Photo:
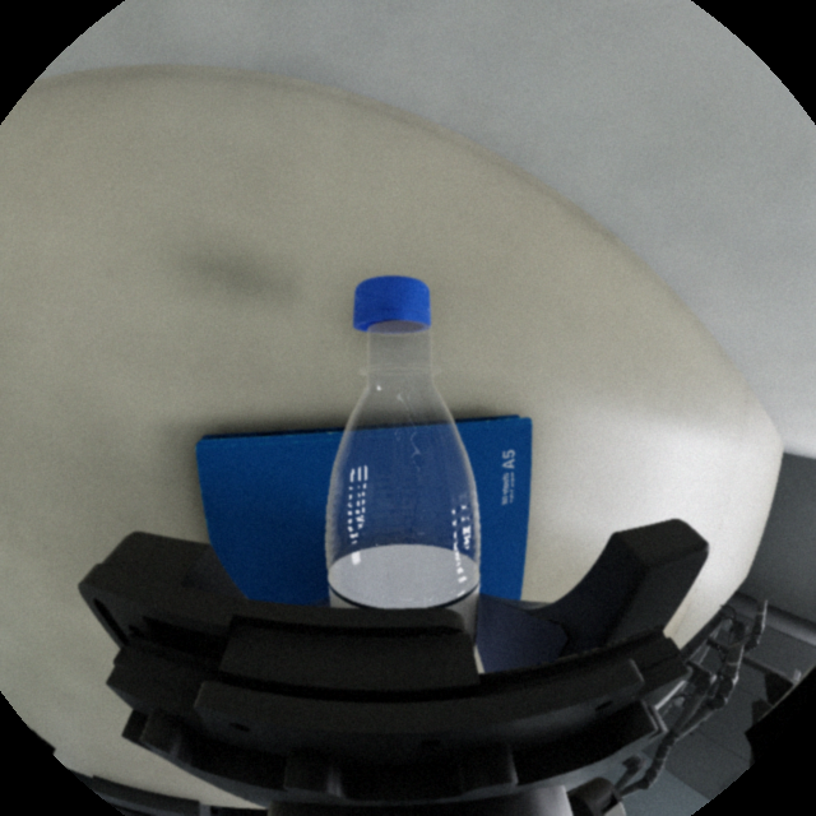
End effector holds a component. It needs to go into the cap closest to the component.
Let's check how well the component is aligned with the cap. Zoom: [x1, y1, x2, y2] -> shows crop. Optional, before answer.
[280, 310, 560, 590]
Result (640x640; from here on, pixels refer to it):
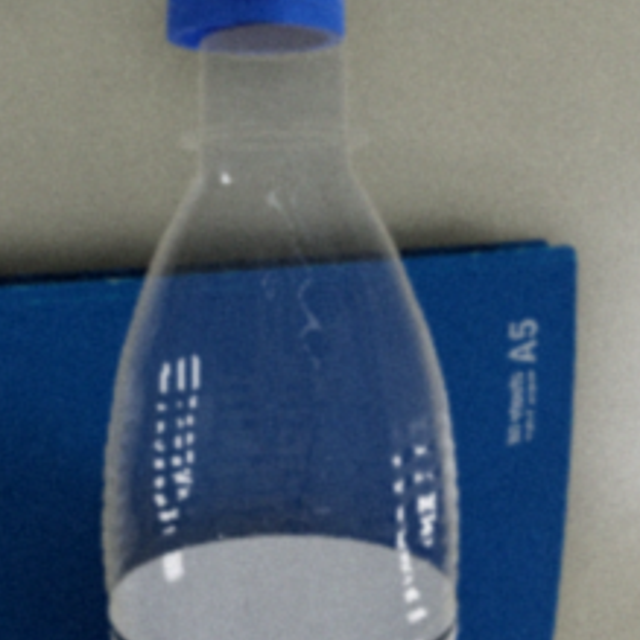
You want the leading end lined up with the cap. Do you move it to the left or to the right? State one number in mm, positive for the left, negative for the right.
3.0
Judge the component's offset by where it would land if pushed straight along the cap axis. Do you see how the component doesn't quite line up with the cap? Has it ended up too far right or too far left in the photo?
It's ended up too far right.
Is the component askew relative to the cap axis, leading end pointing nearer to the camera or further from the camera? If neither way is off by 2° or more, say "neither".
Further
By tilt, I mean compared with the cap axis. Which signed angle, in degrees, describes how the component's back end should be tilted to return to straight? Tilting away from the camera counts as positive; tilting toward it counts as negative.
+4°
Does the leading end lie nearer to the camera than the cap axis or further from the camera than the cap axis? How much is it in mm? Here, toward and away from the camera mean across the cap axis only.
Hard to tell from this view: probably between 8.0 mm nearer and 4.0 mm further. A closer look or another angle would help.
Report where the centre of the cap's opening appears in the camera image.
[255, 39]
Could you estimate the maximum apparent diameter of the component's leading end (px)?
145 px
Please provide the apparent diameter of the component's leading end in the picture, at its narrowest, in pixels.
37 px
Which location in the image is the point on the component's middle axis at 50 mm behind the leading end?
[277, 335]
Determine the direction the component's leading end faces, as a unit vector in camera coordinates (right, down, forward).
[-0.02, -1.00, 0.03]
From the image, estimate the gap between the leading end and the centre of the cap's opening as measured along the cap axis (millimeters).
1.5 mm
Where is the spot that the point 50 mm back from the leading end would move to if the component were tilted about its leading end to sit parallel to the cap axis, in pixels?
[273, 331]
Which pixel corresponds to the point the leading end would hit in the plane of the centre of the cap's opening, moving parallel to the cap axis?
[273, 35]
